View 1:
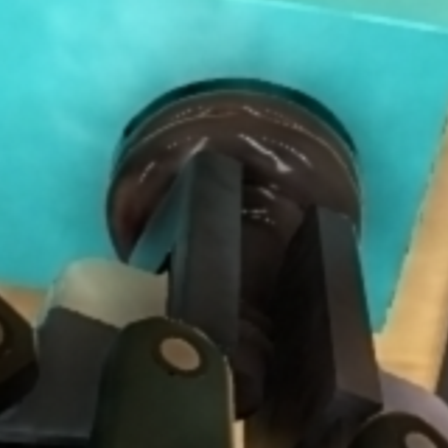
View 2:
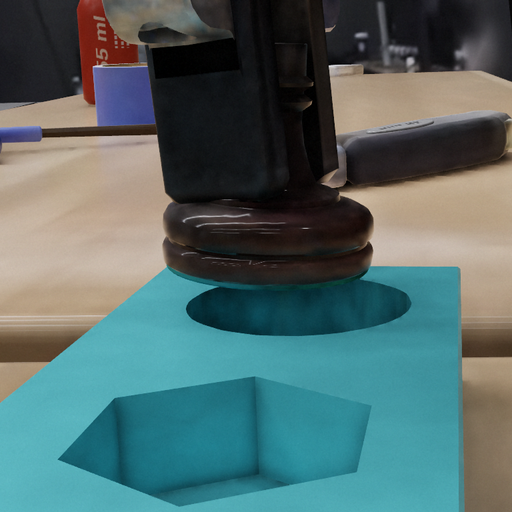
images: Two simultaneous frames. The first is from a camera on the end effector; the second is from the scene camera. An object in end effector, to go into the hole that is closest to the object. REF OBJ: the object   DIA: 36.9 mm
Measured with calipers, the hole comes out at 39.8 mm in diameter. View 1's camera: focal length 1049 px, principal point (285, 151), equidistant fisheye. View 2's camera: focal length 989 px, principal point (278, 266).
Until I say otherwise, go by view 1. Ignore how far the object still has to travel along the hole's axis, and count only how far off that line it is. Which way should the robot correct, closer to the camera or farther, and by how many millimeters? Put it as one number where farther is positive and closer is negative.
+5.1 mm
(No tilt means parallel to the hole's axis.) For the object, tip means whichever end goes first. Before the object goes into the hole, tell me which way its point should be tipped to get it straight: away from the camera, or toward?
Away
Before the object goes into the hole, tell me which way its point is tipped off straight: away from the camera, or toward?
Toward
